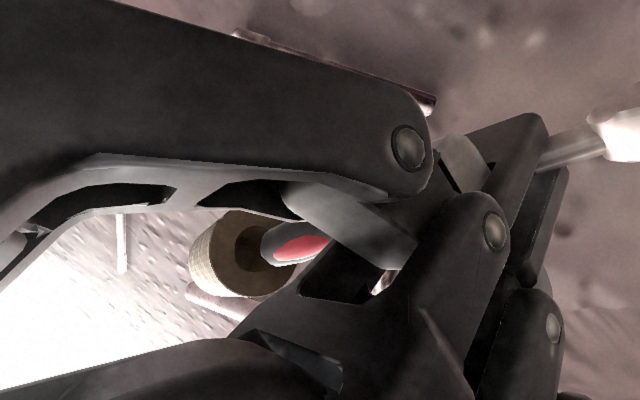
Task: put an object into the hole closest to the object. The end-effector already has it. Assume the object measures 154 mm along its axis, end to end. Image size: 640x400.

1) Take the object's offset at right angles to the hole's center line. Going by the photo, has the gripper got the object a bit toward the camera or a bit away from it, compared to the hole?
A bit away from the camera, 3 mm.
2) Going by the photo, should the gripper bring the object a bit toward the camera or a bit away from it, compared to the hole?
A bit toward the camera, 3 mm.
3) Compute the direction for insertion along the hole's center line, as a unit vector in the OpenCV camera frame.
[-0.51, 0.25, 0.83]
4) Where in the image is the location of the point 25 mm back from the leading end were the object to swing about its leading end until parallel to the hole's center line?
(291, 243)
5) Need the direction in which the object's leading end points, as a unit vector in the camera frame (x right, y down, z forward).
[-0.67, 0.30, 0.68]
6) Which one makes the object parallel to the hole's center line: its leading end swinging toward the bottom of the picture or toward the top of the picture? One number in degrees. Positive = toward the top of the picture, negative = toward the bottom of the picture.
1.0
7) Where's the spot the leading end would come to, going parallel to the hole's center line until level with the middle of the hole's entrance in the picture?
(265, 251)
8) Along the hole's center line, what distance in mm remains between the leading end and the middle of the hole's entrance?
5 mm
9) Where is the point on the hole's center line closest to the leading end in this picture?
(261, 247)
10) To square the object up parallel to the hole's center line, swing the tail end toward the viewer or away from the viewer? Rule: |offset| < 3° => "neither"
Toward
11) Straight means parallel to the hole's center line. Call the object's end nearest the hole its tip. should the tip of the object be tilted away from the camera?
yes
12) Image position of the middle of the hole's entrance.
(257, 248)
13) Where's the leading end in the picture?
(268, 250)
